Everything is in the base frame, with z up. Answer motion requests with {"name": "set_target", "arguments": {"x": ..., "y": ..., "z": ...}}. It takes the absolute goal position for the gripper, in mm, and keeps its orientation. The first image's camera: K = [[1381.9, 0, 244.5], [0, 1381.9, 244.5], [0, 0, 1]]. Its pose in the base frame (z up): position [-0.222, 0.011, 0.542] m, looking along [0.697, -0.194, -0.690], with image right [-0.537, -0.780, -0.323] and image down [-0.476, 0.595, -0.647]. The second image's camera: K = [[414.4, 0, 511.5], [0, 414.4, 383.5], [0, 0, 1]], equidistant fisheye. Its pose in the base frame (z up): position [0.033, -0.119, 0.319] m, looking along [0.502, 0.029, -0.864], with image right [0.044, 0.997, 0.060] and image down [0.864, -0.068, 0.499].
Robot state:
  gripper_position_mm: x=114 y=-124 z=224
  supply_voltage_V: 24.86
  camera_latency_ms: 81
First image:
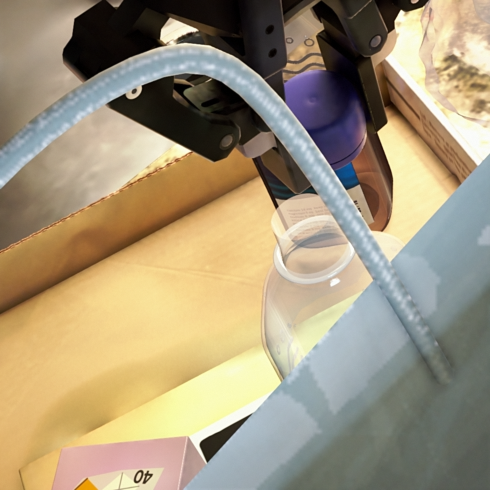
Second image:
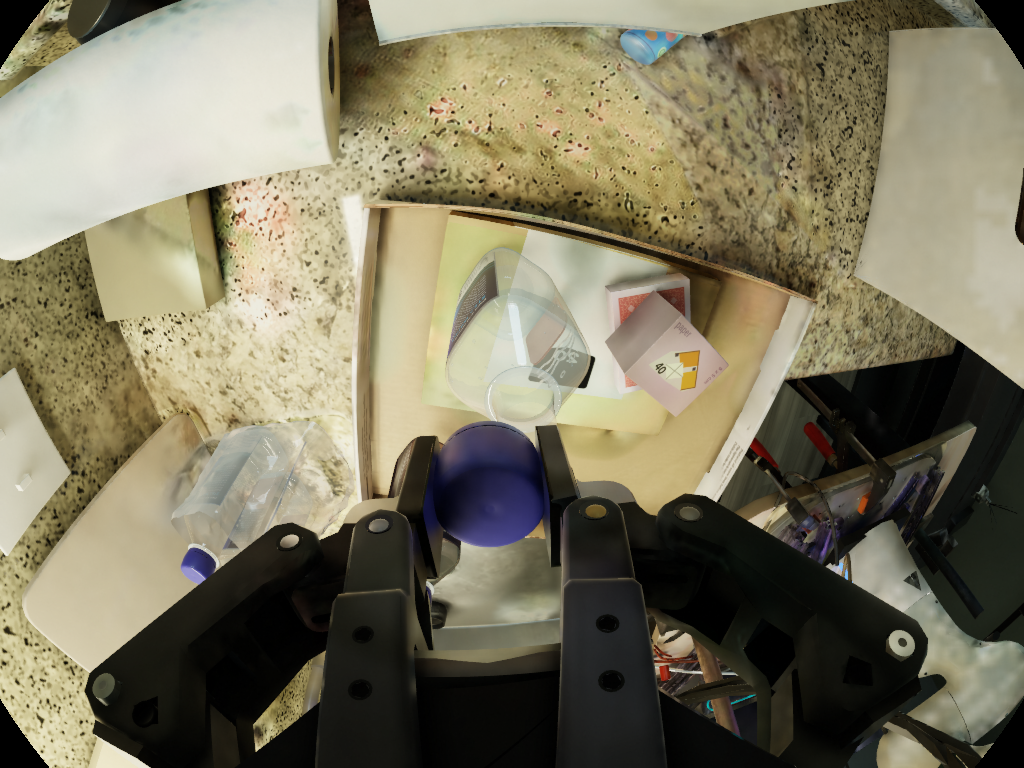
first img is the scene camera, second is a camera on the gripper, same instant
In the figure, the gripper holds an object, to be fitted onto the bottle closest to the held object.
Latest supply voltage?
24.86 V

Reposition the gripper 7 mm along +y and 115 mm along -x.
{"name": "set_target", "arguments": {"x": -1, "y": -117, "z": 224}}

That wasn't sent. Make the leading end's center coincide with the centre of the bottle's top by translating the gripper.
{"name": "set_target", "arguments": {"x": 129, "y": -110, "z": 187}}
